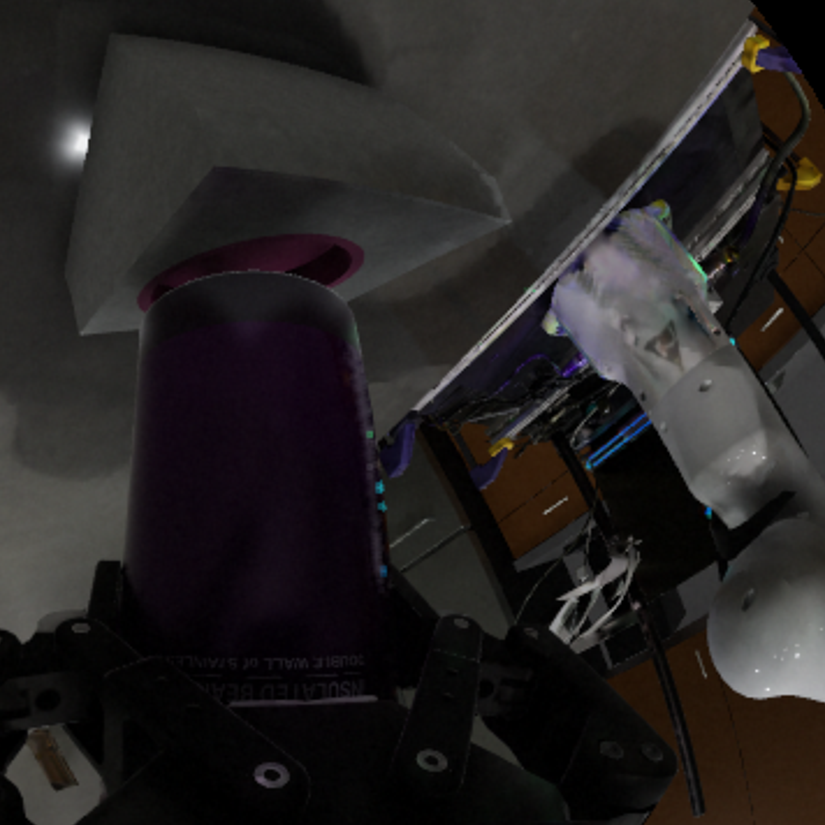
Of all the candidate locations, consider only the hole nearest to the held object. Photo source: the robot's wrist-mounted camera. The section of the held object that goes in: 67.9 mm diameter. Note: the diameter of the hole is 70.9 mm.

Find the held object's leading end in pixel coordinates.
(247, 328)
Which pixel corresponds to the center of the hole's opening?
(252, 283)
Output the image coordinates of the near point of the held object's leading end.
(236, 267)
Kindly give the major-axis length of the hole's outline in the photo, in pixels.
205
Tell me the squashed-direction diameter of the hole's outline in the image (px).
64
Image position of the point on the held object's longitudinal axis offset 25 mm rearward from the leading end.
(252, 401)
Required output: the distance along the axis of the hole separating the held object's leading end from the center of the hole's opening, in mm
18.9
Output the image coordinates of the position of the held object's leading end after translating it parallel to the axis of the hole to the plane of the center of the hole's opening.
(234, 273)
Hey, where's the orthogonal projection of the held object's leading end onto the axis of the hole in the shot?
(265, 334)
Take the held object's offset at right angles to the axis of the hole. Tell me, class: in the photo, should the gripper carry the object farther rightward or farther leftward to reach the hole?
It should carry it farther rightward.
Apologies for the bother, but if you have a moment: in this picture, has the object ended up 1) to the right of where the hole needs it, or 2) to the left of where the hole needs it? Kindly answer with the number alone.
2
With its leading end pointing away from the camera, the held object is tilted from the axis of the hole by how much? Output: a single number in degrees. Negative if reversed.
+16
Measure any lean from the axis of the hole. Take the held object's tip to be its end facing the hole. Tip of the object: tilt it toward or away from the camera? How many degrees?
Toward, 16°
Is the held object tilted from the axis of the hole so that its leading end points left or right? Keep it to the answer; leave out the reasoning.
right
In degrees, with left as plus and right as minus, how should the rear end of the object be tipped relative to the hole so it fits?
-8°
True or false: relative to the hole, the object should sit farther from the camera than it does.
True
